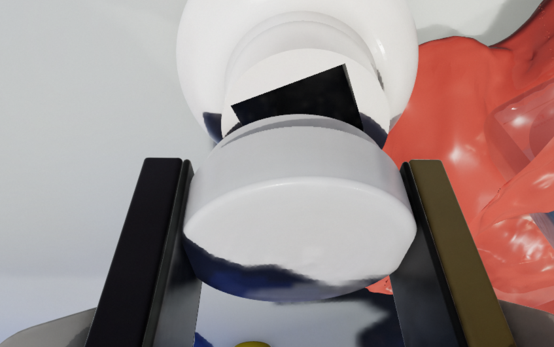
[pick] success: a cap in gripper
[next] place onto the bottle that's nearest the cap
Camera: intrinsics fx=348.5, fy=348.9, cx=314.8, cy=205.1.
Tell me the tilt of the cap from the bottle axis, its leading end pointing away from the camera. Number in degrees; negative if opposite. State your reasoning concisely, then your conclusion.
Leading end at (296, 188)
10 mm back along its center line: (299, 230)
If it were straight, that would be at (299, 226)
The difference has a component of 4.7 px farther from the camera
At about 3.66 px/mm, that's 4.7 / 3.66 = 1.3 mm
Its back end leans asin(1.3 / 10) = 7° that way, so its leading end points closer to the camera
Answer: -7
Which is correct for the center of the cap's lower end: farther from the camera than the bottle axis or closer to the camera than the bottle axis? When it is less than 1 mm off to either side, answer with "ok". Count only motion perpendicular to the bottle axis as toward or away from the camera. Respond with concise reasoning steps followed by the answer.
Leading end at (296, 188), bottle at (306, 133)
Gap along the axis ≈ 5.2 mm
Pushed straight on, it lands at (295, 171)
Its miss has a component of 36.6 px farther from the camera
Scale that way ≈ 4.05 px/mm
Offset = 36.6 / 4.05 = 9.0 mm
Answer: farther
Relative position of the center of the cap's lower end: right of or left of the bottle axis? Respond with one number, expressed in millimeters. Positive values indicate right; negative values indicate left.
-2.9
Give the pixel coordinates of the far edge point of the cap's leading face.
(302, 237)
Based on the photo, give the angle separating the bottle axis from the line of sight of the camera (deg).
34°
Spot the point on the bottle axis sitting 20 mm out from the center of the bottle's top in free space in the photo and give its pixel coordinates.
(315, 208)
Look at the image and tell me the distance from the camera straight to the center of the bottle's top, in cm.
6.8 cm
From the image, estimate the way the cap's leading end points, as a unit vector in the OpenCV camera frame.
[-0.08, -0.79, 0.60]
